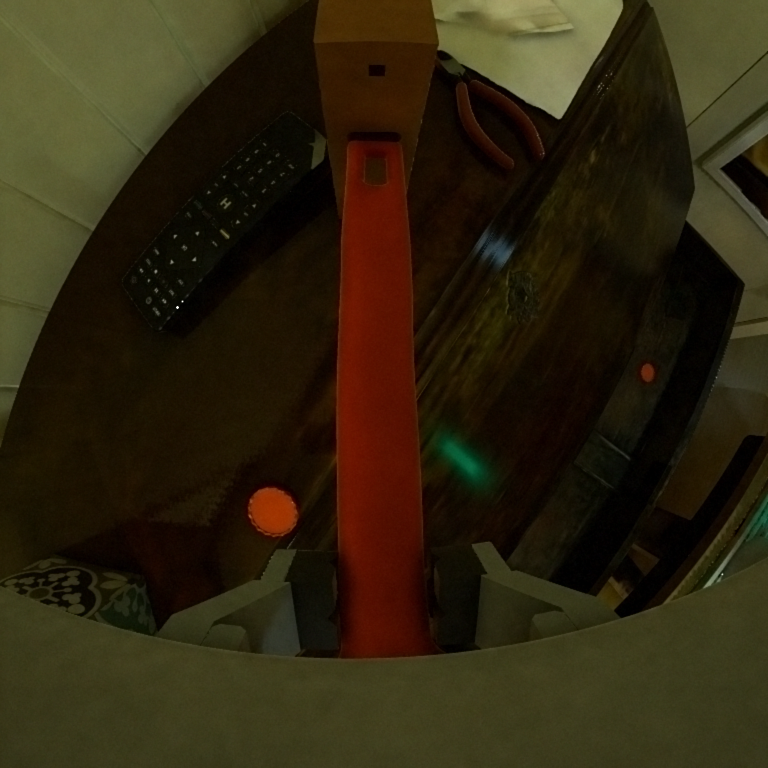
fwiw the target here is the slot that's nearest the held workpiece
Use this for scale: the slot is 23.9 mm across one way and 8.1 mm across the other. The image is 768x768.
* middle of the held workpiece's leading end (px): x=374, y=144
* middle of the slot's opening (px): x=374, y=137
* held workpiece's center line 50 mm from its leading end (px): x=376, y=222
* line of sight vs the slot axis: 52.6°
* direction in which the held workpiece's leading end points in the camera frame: [-0.03, -0.92, 0.40]
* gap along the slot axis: 7.7 mm
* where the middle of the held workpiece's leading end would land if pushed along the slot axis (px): x=374, y=131

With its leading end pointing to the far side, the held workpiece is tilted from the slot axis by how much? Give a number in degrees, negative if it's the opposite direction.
22.1

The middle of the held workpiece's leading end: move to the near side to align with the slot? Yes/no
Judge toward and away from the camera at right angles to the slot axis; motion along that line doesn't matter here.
no

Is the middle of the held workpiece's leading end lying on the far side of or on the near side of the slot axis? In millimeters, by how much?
near side, 4.4 mm

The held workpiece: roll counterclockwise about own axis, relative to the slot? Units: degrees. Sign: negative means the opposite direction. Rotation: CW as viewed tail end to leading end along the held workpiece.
-1.9

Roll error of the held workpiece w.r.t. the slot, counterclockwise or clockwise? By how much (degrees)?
clockwise, 1.9°
